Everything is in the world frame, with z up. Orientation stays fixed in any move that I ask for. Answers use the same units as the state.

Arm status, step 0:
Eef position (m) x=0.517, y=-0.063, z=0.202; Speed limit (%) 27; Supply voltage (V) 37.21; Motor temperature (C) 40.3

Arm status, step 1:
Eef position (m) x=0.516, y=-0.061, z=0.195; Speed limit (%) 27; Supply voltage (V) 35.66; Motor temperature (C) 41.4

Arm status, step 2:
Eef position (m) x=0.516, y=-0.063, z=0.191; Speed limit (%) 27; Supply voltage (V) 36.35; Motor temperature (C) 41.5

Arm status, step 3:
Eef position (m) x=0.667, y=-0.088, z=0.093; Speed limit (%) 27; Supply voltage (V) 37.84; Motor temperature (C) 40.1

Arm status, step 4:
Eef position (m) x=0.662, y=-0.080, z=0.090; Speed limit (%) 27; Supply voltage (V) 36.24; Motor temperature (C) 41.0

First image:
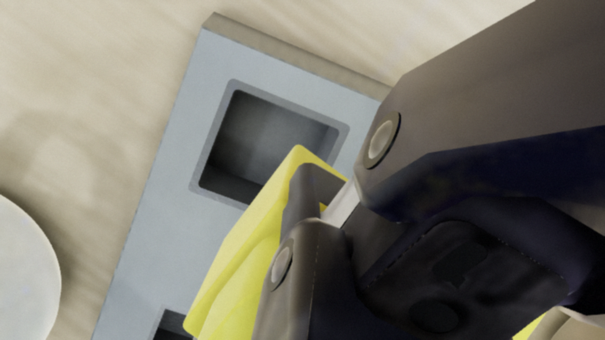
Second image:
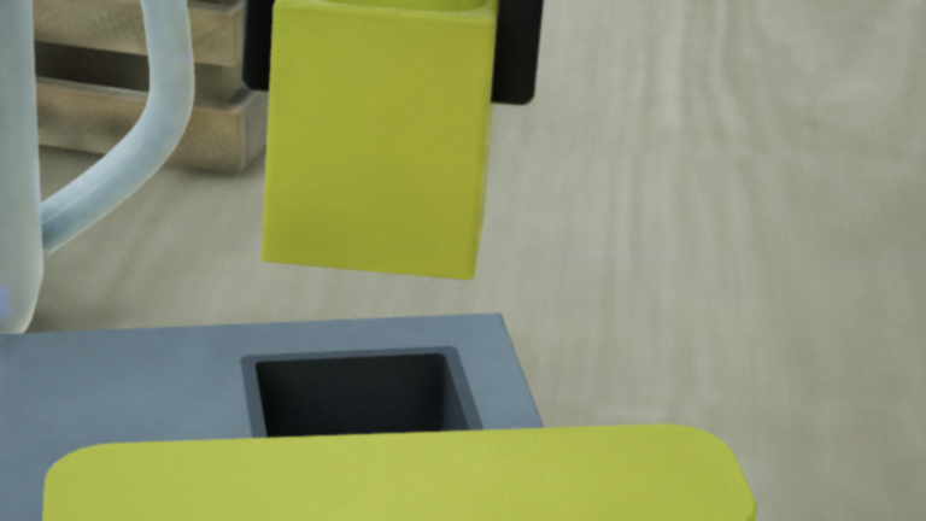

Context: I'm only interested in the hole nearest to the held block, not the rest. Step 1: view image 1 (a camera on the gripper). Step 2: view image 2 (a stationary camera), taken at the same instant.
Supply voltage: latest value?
36.24 V

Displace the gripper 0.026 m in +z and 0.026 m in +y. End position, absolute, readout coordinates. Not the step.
x=0.662, y=-0.054, z=0.116
